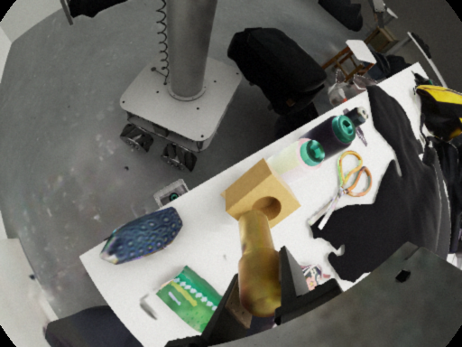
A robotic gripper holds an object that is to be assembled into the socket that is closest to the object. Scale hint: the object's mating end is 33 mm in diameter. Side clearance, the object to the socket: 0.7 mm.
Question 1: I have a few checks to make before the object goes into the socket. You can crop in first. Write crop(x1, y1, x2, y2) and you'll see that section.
crop(130, 157, 320, 347)
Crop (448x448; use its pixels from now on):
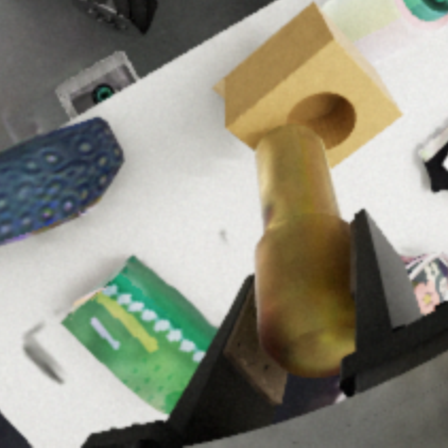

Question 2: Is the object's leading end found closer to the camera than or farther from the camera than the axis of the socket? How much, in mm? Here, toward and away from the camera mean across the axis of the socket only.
8.1 mm farther

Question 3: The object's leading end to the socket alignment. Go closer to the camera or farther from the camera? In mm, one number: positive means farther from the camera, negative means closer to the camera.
-8.1
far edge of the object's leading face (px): (297, 180)
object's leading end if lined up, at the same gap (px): (323, 130)

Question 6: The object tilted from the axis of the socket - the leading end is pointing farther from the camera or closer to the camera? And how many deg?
11° farther

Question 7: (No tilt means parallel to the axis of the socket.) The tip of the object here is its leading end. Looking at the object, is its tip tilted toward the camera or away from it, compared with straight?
away
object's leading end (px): (289, 153)
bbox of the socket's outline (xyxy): [285, 92, 356, 151]
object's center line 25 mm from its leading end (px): (294, 181)
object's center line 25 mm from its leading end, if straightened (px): (297, 189)
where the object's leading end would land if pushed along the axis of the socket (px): (288, 146)
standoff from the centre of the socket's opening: 5.5 mm
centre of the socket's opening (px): (321, 123)
